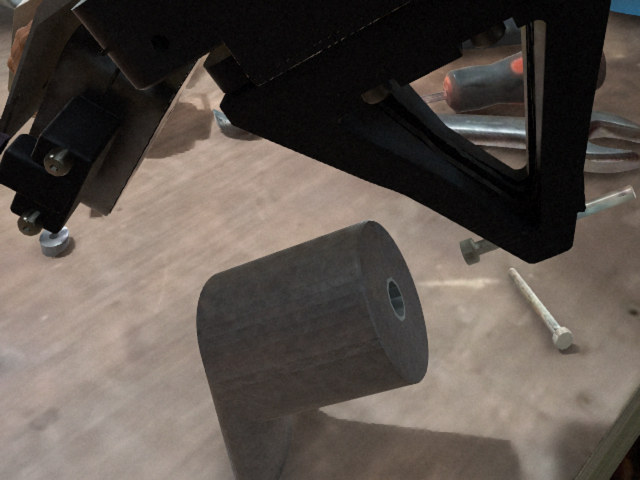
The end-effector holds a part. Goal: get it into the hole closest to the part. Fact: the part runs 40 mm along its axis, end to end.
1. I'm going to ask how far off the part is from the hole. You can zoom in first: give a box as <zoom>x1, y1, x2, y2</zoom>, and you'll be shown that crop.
<zoom>290, 150, 500, 360</zoom>
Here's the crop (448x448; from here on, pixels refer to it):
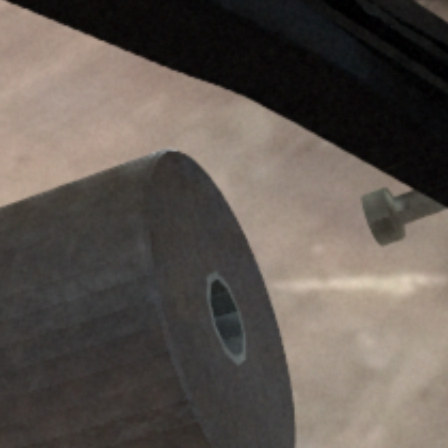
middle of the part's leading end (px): (371, 221)
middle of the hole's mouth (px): (226, 317)
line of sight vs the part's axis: 79°
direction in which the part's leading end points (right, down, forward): [-0.86, 0.35, 0.37]
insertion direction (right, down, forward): [-0.88, 0.31, 0.37]
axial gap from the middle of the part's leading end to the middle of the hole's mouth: 2.10 cm
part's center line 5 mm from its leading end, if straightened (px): (413, 207)
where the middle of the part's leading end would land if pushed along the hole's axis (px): (205, 273)

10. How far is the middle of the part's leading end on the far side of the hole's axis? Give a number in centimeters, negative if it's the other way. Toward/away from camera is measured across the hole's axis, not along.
-0.29

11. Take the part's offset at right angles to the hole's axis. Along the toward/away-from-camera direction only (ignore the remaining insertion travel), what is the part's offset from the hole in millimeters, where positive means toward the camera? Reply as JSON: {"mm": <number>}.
{"mm": 2.9}

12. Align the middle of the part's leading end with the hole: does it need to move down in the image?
yes

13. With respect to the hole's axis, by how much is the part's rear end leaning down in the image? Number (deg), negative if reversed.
-3
